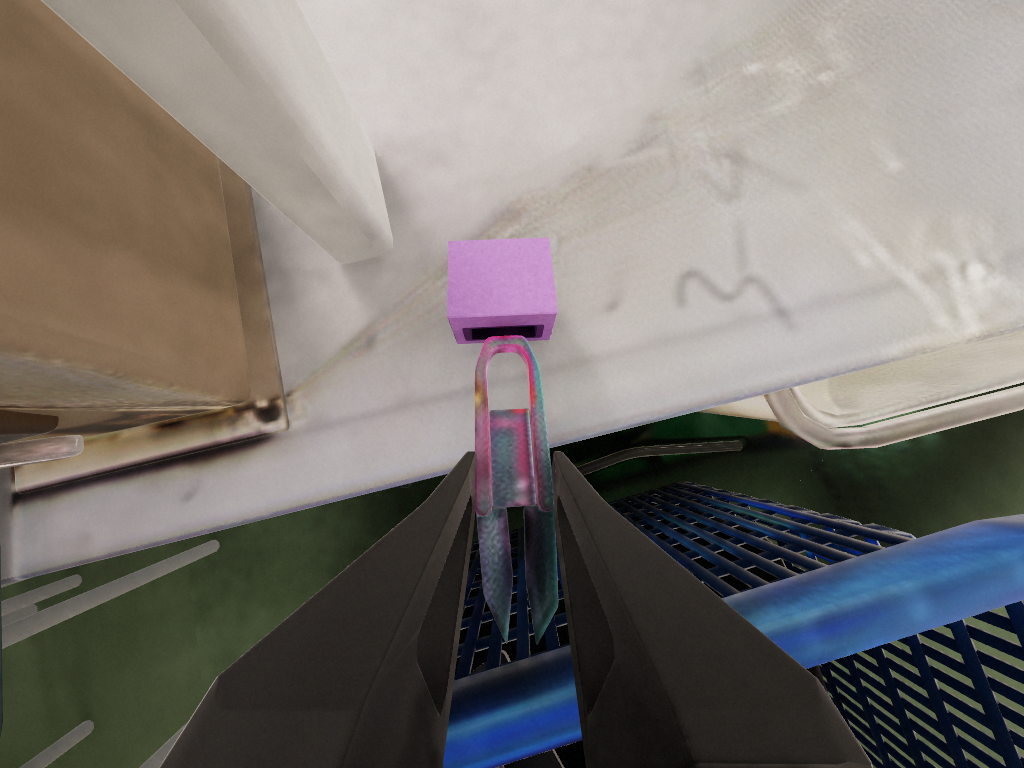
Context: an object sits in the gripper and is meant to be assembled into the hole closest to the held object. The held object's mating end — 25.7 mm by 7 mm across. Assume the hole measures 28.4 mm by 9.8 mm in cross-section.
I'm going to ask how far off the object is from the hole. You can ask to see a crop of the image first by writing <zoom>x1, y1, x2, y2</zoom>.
<zoom>290, 220, 650, 580</zoom>
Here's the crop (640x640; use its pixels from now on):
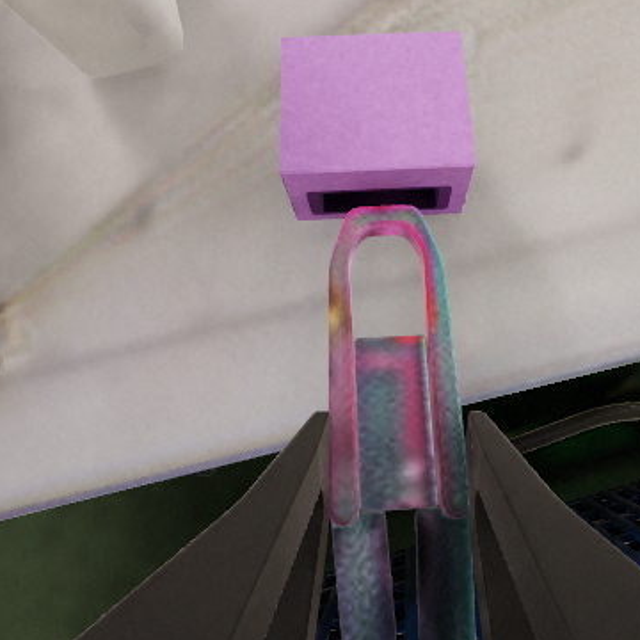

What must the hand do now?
Move the object 2 mm away from the camera. Then slide it straight in.

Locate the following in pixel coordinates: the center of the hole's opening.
(379, 200)

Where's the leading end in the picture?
(383, 211)

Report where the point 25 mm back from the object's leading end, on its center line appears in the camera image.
(388, 312)

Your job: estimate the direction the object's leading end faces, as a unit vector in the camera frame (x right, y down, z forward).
[-0.06, -0.94, 0.32]

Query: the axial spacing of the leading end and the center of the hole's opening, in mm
4

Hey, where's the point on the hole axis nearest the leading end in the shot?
(380, 214)

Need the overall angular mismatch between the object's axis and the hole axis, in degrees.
0
